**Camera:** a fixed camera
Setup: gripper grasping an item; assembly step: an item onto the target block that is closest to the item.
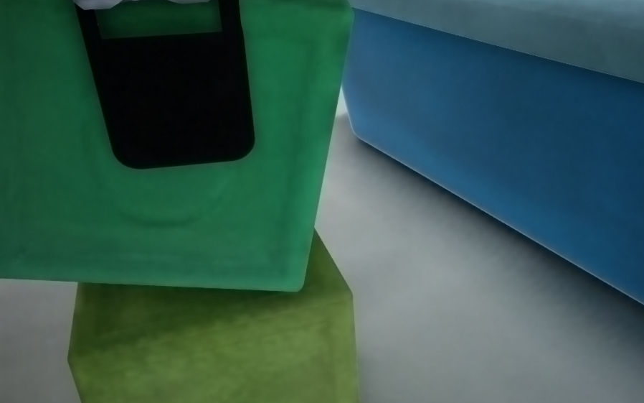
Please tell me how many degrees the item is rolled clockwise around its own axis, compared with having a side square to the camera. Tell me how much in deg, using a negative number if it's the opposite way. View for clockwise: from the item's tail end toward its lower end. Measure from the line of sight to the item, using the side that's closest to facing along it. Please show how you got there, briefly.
Across its lower end, its midline runs from x=32, y=199 to x=295, y=220
Square to the camera, that would run from x=29, y=205 to x=294, y=214
So it's rolled about 5° clockwise
Answer: 5

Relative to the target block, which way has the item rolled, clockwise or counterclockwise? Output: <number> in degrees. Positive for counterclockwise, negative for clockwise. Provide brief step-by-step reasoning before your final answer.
Across its lower end, its midline runs from x=32, y=199 to x=295, y=220
Matched to the target block, that would run from x=27, y=211 to x=292, y=209
So it's rolled about 10° clockwise
Answer: -10

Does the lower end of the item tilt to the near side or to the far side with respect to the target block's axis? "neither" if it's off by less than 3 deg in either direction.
Far side

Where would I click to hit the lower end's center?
x=169, y=210

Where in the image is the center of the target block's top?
x=203, y=255

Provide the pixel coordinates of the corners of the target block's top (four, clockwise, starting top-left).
x=82, y=226, x=294, y=188, x=355, y=291, x=63, y=359

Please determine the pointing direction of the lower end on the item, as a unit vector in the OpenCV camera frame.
[-0.19, 0.84, 0.51]

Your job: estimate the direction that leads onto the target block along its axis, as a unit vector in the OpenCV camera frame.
[0.05, 0.89, 0.46]

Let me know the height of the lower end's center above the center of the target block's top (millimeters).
12.2 mm

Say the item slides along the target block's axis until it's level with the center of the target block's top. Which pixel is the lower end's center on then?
x=180, y=258

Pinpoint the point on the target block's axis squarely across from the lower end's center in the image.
x=194, y=207
